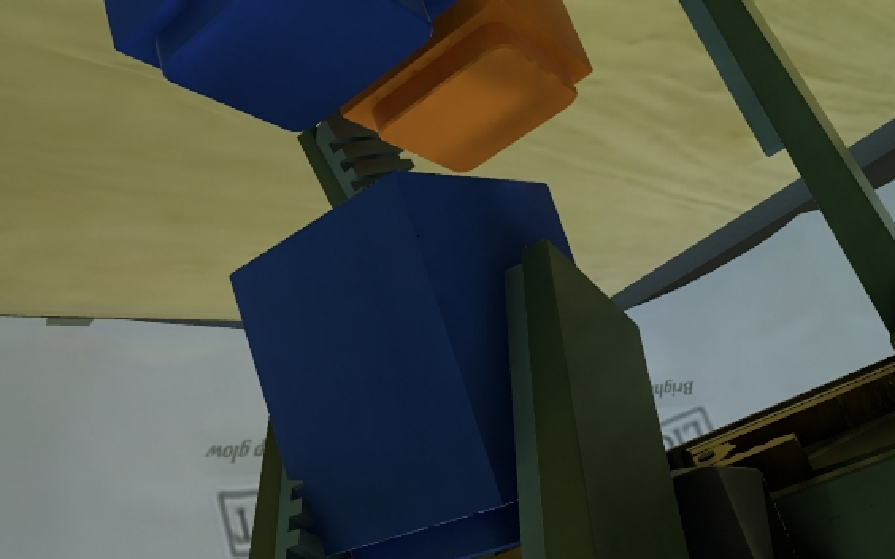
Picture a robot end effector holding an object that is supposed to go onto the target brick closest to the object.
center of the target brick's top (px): [303, 53]
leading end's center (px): [391, 227]
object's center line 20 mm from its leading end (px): [436, 367]
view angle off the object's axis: 74.3 deg
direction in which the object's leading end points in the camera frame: [-0.31, -0.94, 0.16]
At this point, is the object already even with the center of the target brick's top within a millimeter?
no
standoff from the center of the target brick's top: 2.00 cm
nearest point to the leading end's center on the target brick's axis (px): [344, 186]
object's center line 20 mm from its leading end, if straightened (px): [435, 361]
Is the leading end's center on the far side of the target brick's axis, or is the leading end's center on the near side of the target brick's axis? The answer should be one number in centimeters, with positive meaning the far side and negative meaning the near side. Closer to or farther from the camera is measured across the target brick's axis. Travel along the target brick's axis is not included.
1.44
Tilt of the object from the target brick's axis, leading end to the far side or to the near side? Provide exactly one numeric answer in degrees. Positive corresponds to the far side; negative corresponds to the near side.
-10.5
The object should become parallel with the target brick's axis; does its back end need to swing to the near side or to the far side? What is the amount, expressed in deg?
10.5 deg to the near side
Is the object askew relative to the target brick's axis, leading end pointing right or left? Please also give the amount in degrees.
0.0 deg
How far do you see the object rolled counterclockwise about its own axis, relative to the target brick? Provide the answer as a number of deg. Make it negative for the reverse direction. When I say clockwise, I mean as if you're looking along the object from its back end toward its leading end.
8.3
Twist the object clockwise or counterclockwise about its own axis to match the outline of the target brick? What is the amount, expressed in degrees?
8.3 deg clockwise
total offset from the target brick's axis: 1.50 cm
